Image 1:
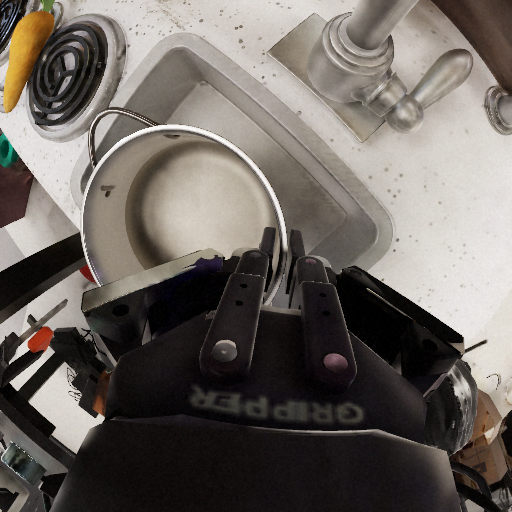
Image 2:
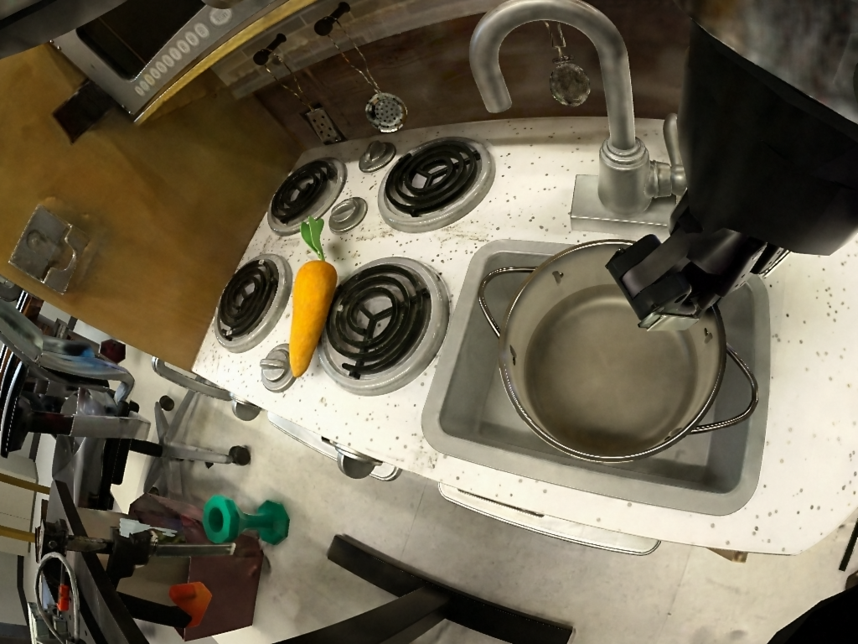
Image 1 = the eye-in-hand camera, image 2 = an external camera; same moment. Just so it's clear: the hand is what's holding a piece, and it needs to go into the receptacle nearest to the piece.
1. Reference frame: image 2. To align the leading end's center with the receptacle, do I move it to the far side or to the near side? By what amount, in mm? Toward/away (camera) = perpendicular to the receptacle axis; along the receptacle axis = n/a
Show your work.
Image 2: leading end at (610, 371), receptacle at (607, 357)
Image 1: leading end at (201, 220), receptacle at (210, 203)
Let g be the gap along the axis, d the offset away from image 2's camera, and s the offset to the right in image 2
s ≈ 3.3 mm
In image 2 it looks -9.3 mm out along the axis: 0.32 g + 0.95 d - 0.02 s = -9.3
In image 1 it looks 12.2 mm out along the axis: 0.32 g - 0.88 d - 0.36 s = 12.2
Solving: g = 7.8 mm, d = -12.4 mm
=> far side, 12.4 mm
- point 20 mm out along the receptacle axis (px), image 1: (202, 207)
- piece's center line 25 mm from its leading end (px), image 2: (611, 360)
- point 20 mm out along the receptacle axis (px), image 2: (607, 348)
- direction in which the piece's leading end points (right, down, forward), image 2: [0.41, 0.41, 0.82]
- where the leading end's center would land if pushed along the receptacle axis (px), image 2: (610, 374)
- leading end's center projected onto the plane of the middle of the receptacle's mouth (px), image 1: (204, 217)
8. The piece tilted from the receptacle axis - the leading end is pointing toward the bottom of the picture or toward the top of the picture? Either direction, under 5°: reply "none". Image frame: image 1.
none
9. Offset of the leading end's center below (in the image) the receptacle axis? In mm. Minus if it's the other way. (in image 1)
+11.7
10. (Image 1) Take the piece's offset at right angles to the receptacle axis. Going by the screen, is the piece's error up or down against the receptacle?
The error is down on the screen.
